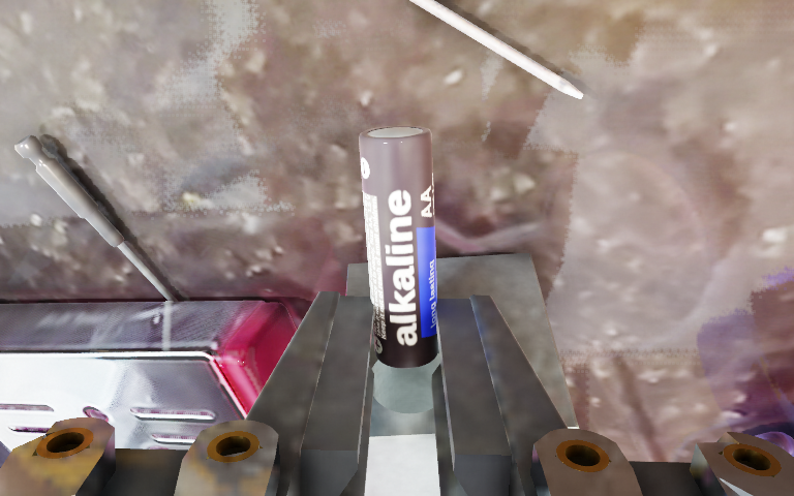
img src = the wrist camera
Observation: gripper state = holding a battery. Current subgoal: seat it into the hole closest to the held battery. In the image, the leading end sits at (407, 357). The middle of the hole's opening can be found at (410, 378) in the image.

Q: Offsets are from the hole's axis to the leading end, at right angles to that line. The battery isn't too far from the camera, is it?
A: No, it isn't.
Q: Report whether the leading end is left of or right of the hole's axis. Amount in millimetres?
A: 0 mm
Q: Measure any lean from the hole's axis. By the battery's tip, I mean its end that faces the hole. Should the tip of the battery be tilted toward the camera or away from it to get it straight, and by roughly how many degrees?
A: Away from the camera, 18°
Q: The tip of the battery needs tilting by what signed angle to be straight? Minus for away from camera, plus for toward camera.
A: -18°
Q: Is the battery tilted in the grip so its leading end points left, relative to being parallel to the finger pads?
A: no
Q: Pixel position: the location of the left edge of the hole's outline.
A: (368, 382)
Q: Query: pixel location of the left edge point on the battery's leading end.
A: (376, 359)
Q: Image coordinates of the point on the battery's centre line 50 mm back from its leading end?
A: (394, 132)
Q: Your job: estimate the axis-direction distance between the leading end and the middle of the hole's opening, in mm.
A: 9 mm
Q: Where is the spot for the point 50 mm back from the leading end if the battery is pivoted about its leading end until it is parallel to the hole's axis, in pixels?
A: (389, 164)
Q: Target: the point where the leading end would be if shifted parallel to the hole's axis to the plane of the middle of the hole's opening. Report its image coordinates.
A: (409, 383)
